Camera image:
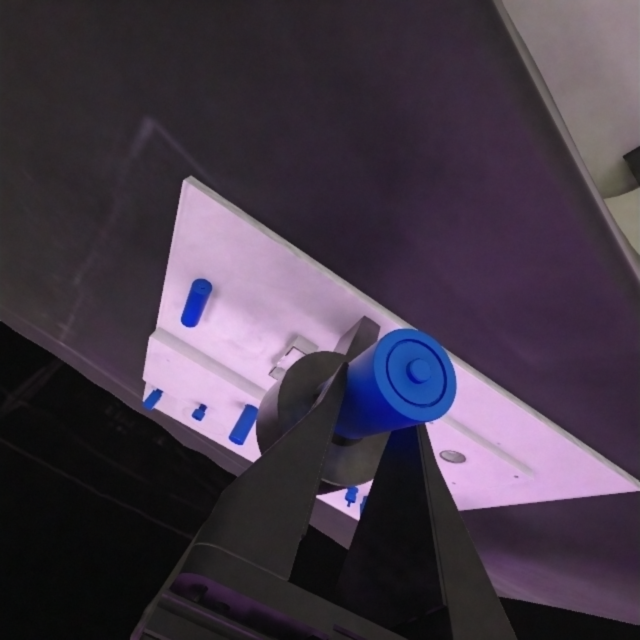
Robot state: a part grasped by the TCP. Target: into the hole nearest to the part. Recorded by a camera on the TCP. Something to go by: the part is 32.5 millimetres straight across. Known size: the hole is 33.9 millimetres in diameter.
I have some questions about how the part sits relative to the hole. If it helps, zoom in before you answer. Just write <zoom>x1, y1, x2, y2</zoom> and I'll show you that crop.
<zoom>260, 300, 470, 510</zoom>
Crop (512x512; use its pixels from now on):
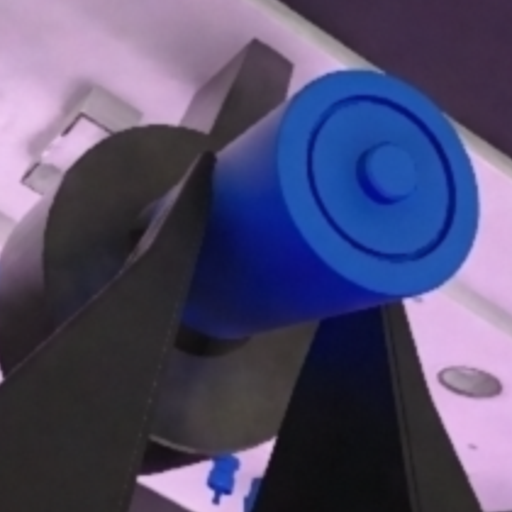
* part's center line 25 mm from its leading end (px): (276, 226)
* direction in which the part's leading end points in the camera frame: [-0.31, 0.41, 0.86]
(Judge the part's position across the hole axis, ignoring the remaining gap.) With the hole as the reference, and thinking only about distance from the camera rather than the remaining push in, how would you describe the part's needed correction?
Closer to the camera
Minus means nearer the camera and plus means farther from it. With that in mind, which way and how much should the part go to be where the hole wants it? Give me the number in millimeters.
-1.7 mm
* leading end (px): (221, 253)
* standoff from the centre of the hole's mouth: 7.5 mm
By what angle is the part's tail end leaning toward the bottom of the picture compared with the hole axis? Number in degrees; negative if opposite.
2.5
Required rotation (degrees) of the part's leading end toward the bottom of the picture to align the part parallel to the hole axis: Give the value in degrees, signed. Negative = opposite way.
2.5
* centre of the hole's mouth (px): (198, 271)
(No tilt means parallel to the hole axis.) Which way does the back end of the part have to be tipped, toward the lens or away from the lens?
Away from the lens
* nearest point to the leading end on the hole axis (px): (217, 259)
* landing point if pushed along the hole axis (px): (202, 265)
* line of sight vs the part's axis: 25.6 deg
